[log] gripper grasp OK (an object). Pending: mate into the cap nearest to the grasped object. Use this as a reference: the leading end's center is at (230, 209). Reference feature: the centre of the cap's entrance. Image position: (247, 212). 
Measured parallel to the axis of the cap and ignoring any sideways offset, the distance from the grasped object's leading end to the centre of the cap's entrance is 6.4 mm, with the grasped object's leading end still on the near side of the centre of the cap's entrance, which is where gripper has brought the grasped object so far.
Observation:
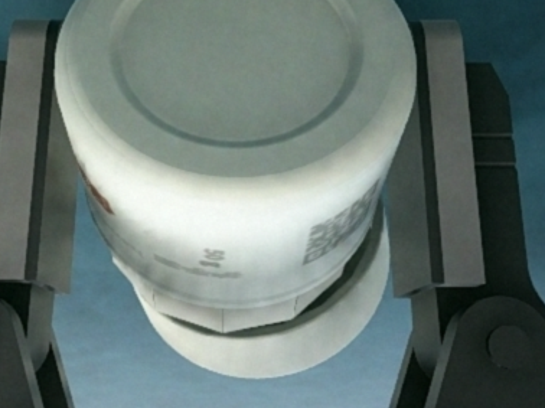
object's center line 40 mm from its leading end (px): (233, 80)
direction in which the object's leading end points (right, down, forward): [0.01, 0.54, 0.84]
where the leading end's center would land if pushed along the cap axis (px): (235, 226)
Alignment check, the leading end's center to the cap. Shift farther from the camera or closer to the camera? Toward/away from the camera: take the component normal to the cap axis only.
farther
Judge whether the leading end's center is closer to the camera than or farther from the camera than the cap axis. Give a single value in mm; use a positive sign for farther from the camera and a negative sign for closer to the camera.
-2.4
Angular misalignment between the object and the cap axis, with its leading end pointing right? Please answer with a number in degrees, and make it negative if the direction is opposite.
-9
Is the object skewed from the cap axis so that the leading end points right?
no
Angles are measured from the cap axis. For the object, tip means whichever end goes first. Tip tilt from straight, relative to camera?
7° away from the camera.
